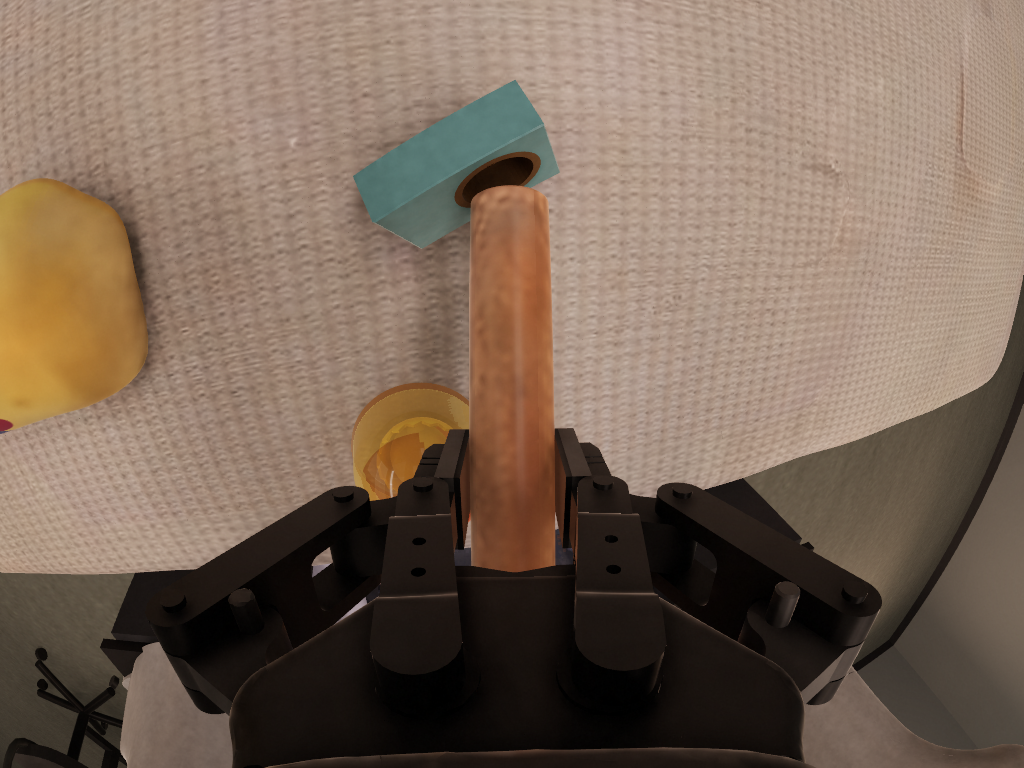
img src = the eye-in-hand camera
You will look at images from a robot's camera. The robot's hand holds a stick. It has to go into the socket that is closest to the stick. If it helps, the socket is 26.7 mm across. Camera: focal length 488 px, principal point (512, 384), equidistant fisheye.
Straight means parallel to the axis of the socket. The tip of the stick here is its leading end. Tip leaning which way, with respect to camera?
Away from the camera.
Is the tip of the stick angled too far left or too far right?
Too far right
